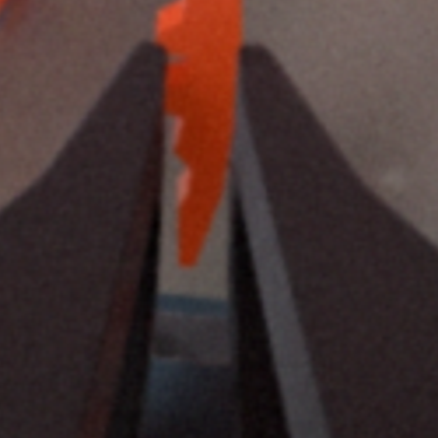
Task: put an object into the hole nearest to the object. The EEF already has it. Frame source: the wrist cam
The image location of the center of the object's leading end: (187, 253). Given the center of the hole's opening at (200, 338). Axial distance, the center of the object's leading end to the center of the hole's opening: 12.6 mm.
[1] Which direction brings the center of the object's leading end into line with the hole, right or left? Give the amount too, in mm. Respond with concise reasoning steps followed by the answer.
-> Leading end at (187, 253), hole at (200, 338)
Gap along the axis ≈ 12.6 mm
Pushed straight in, it lands at (173, 336)
Its miss has a component of 27.4 px left
Scale that way ≈ 8.65 px/mm
Offset = 27.4 / 8.65 = 3.2 mm
Final answer: 3.2 mm right

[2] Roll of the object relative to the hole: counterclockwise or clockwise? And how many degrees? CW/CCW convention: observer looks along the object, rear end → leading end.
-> 1° counterclockwise

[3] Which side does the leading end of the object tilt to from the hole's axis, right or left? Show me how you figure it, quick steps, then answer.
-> Leading end at (187, 253)
30 mm back along its center line: (205, 10)
If it were straight, that would be at (227, 13)
The difference has a component of 22.2 px left
At about 10.08 px/mm, that's 22.2 / 10.08 = 2.2 mm
Its rear end leans asin(2.2 / 30) = 4° that way, so its leading end points right
Final answer: right

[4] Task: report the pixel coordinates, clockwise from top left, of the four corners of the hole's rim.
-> (155, 312), (246, 322), (247, 365), (152, 355)

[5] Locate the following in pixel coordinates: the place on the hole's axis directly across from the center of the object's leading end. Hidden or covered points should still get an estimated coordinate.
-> (216, 255)
